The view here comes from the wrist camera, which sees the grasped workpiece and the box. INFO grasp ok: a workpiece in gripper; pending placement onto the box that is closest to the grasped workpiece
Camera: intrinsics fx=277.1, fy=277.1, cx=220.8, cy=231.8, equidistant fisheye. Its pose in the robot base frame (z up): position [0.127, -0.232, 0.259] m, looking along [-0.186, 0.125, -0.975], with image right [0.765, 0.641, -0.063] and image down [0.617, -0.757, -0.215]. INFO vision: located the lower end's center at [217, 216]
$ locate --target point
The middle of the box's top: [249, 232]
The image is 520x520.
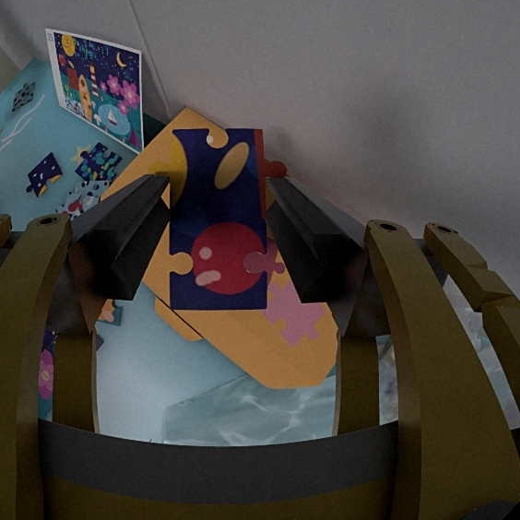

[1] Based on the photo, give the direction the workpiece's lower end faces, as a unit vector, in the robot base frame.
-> [-0.15, 0.07, -0.99]

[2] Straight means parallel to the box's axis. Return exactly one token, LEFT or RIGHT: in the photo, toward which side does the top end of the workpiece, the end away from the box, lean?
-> RIGHT

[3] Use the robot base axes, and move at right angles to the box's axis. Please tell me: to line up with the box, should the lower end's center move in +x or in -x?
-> +x

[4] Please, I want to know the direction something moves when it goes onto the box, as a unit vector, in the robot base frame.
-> [0.00, 0.00, -1.00]

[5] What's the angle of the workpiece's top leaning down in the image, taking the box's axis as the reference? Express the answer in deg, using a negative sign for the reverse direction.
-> 8

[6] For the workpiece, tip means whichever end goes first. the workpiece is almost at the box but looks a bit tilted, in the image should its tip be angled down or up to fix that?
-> its tip should be angled down.

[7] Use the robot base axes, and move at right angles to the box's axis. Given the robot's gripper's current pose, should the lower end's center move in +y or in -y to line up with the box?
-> +y

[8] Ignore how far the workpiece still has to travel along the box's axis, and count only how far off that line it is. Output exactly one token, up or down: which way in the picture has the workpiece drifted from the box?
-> down

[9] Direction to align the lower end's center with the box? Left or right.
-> right

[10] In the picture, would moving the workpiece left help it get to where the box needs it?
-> No

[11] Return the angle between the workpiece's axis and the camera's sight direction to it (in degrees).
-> 7 degrees

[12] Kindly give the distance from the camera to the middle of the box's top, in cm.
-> 20.4 cm

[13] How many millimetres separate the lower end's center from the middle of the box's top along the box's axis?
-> Can't tell exactly from nearly end-on: probably 61 to 82 mm. A look from the side would help.

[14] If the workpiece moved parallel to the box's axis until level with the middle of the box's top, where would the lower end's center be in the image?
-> [225, 243]
